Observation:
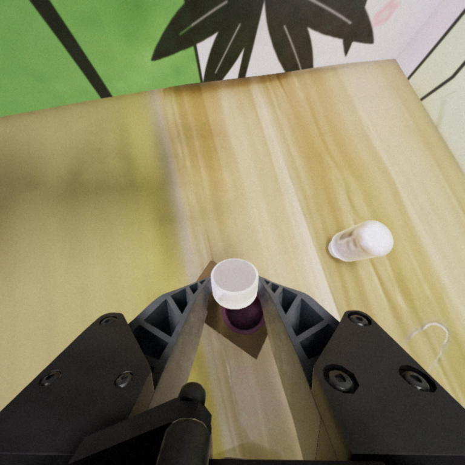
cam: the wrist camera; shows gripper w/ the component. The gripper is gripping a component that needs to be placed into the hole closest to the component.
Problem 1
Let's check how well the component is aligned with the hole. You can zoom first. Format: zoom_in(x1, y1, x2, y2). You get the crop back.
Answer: zoom_in(180, 260, 280, 360)
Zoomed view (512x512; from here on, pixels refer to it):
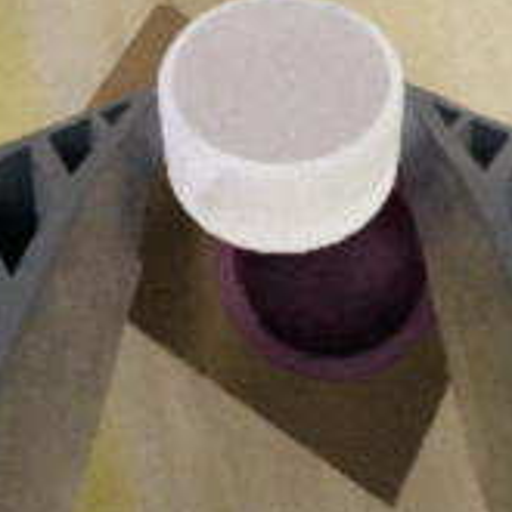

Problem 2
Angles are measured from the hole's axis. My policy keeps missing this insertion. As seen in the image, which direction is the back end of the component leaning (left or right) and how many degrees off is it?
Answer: Right, 5 degrees

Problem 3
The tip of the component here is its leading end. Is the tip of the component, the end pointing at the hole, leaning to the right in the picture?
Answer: No
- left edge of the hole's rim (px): (232, 251)

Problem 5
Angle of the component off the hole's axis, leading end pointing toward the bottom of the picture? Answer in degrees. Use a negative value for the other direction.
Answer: 22

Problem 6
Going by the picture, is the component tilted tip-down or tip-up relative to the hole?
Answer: tip-down

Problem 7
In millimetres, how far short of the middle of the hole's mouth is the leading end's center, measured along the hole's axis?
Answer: Unclear when looking along the axis: about 30 to 47 mm. A look from the side would help.
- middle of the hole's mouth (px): (329, 248)
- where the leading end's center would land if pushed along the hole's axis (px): (309, 225)
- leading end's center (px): (282, 153)
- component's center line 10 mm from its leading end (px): (281, 98)

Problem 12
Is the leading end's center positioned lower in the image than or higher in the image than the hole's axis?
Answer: higher

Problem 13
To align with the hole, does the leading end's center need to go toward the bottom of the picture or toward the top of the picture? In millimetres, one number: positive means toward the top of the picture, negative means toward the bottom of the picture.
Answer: -4

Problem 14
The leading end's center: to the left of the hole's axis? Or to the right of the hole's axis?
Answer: left

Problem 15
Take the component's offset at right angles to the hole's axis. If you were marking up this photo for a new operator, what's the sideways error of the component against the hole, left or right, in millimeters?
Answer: Left, 3 mm
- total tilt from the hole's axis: 22 deg
